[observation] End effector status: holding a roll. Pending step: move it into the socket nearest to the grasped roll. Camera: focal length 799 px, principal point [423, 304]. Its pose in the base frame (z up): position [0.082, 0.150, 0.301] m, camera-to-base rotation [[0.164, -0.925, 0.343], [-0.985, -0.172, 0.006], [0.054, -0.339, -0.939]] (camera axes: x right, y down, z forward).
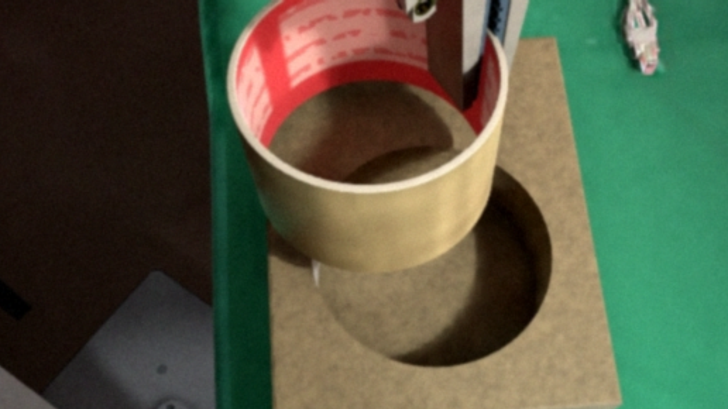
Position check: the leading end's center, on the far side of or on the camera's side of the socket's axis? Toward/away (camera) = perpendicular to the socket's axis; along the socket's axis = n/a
Far side
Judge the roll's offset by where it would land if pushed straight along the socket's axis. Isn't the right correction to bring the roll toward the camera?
Yes
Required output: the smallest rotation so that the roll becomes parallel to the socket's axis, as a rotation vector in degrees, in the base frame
[3, -4, 0]
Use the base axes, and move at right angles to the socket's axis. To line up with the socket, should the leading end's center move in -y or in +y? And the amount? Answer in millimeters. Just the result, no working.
24.7 mm -y
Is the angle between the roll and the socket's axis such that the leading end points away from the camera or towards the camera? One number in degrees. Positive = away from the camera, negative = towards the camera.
-4
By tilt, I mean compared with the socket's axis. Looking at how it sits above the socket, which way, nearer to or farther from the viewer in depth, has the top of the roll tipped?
Away from the viewer
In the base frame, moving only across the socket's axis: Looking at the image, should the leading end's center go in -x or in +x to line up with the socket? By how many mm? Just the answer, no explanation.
21.9 mm -x
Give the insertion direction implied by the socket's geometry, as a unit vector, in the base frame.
[0.00, 0.00, -1.00]
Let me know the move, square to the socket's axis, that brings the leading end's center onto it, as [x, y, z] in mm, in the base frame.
[-21.9, -24.7, 0.0]
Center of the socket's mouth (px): [433, 251]
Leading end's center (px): [374, 168]
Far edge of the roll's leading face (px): [383, 75]
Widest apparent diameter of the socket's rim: 240 px
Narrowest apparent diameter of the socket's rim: 220 px
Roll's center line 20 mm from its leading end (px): [372, 133]
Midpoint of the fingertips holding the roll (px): [467, 73]
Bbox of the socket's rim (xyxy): [311, 145, 551, 367]
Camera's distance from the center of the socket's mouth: 27.8 cm
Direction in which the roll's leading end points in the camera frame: [-0.02, 0.41, 0.91]
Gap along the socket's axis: 11.1 mm
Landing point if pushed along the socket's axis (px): [374, 183]
